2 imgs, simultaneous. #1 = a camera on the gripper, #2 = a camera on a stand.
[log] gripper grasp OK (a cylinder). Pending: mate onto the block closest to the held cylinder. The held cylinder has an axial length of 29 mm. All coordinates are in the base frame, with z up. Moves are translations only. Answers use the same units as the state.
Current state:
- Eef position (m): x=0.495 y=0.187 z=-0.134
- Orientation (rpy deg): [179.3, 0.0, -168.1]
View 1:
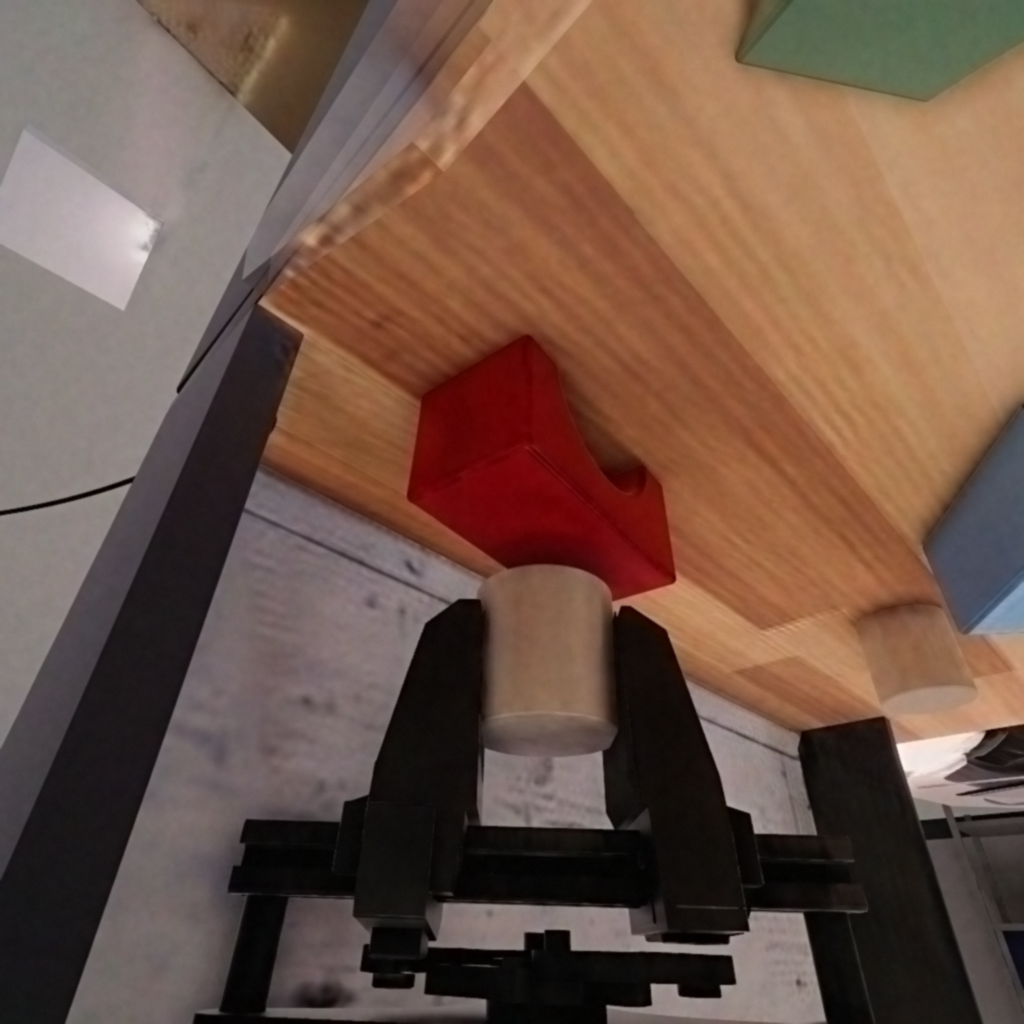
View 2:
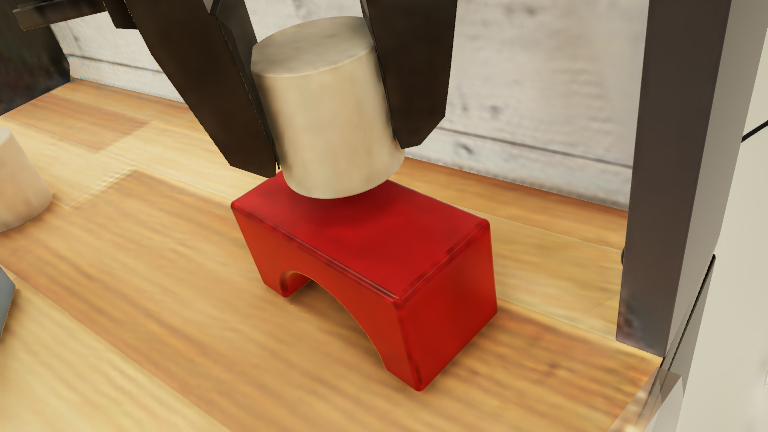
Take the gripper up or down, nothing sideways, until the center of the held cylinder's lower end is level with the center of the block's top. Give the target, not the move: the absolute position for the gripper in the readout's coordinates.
x=0.495 y=0.187 z=-0.142
